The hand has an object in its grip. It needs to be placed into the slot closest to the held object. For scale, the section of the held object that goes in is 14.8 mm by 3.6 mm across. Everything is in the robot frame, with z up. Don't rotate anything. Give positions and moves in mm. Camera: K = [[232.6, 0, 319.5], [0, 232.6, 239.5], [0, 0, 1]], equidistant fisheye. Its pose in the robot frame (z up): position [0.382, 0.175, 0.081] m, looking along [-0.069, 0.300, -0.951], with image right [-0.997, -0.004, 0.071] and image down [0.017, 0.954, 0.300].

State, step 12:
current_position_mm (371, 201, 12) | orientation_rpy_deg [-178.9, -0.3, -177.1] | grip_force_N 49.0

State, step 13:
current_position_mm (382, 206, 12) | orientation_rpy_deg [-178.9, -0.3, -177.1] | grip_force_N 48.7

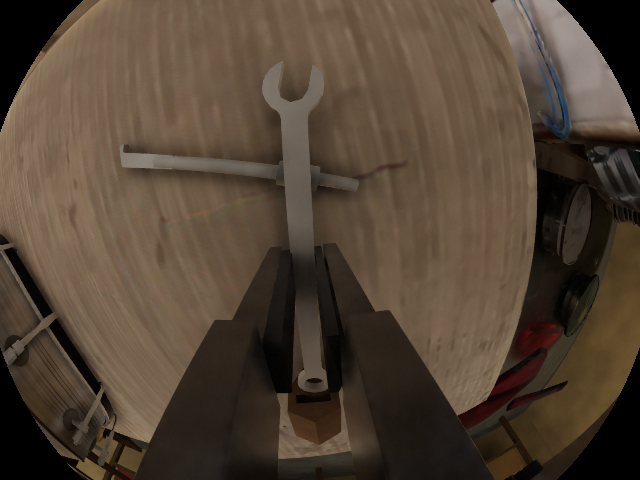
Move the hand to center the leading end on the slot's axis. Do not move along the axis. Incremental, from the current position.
(1, 0, 4)

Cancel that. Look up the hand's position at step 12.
(371, 201, 12)
